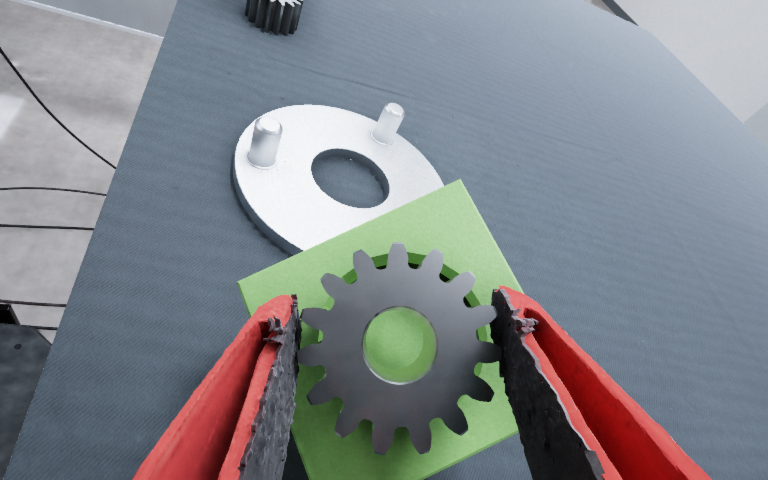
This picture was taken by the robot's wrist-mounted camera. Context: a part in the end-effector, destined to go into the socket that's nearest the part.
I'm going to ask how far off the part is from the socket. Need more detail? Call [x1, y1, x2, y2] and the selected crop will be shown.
[210, 150, 540, 480]
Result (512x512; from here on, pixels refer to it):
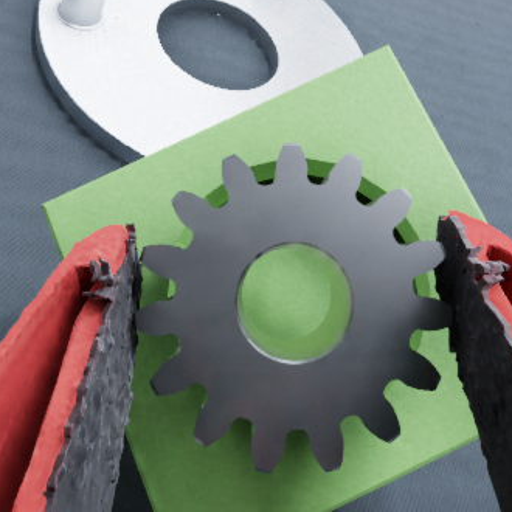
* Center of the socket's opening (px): (297, 284)
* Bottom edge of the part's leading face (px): (286, 427)
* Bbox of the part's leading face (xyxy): [160, 168, 410, 425]
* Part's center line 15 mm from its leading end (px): (290, 297)
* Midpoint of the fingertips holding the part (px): (285, 228)
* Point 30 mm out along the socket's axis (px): (291, 275)
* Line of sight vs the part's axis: 3.3 degrees
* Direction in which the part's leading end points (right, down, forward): [-0.02, 0.19, 0.98]
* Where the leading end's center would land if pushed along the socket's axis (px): (288, 294)
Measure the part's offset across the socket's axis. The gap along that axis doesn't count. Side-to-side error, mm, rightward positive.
-2 mm
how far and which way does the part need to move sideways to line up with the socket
2 mm right
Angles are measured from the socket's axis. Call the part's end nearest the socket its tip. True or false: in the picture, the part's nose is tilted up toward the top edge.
True
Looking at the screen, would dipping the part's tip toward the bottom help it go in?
Yes
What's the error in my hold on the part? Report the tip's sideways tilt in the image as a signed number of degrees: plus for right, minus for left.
-4.8°
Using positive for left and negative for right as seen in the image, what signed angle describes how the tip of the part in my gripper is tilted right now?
4.8°
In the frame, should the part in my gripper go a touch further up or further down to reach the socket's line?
up
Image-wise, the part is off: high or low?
Low
